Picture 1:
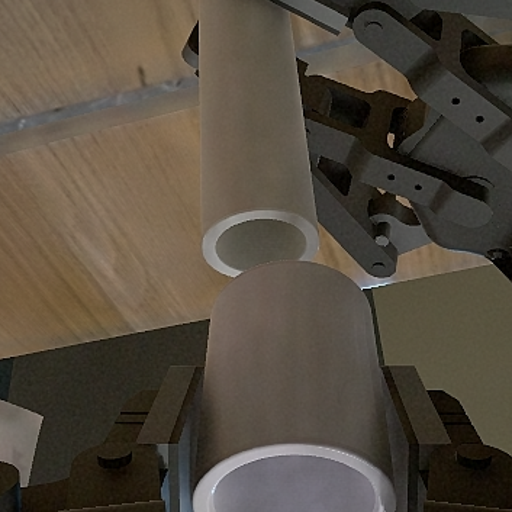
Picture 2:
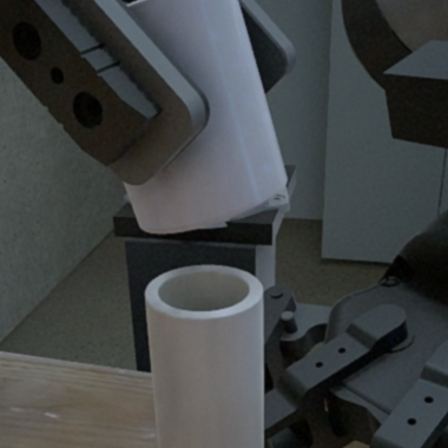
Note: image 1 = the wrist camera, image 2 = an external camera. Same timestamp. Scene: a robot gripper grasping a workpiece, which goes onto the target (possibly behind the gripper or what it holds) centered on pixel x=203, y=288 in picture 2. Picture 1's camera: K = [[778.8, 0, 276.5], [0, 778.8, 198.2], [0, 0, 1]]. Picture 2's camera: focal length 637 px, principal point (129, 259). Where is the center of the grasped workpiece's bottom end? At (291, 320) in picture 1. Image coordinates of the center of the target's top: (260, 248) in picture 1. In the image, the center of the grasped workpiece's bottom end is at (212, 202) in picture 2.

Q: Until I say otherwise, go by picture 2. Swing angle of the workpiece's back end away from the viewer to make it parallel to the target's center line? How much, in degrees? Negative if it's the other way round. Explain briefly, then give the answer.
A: If it were straight, the workpiece would be seen about 71° from end-on
It's seen about 75° from end-on
Its back end leans 75 - 71 = 4° away from the viewer, so its leading end points toward the viewer
Answer: -4
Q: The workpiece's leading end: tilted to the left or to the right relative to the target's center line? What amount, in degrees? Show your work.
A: Leading end at (212, 202)
30 mm back along its center line: (169, 69)
If it were straight, that would be at (207, 62)
The difference has a component of 38.4 px to the left
At about 4.91 px/mm, that's 38.4 / 4.91 = 7.8 mm
Its back end leans asin(7.8 / 30) = 15° that way, so its leading end points to the right
Answer: 15° right
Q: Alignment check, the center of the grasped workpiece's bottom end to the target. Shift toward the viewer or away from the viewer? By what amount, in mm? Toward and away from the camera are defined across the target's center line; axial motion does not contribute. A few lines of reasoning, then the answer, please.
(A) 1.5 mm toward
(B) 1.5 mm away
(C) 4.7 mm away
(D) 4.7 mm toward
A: Picture 2: leading end at (212, 202), target at (203, 288)
Picture 1: leading end at (291, 320), target at (260, 248)
Let g be the gap along the axis, d the offset away from picture 2's camera, and s the offset to the right in picture 2
s ≈ 2.6 mm
In picture 2 it looks 19.1 mm out along the axis: 0.89 g + 0.46 d = 19.1
In picture 1 it looks 5.4 mm across the axis (right is positive): 0.88 d + 0.48 s = 5.4
Solving: g = 19.0 mm, d = 4.7 mm
Answer: D
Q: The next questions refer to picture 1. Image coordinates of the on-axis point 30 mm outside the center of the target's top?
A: (269, 368)
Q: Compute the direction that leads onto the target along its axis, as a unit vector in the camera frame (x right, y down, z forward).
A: [-0.07, -0.77, 0.63]
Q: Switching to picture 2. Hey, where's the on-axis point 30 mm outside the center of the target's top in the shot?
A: (198, 160)
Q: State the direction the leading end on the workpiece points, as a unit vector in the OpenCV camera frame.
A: [0.33, 0.89, 0.30]
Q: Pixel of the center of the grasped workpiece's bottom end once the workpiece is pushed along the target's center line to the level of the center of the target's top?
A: (214, 279)
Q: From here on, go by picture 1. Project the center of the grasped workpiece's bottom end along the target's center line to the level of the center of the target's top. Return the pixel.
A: (284, 246)
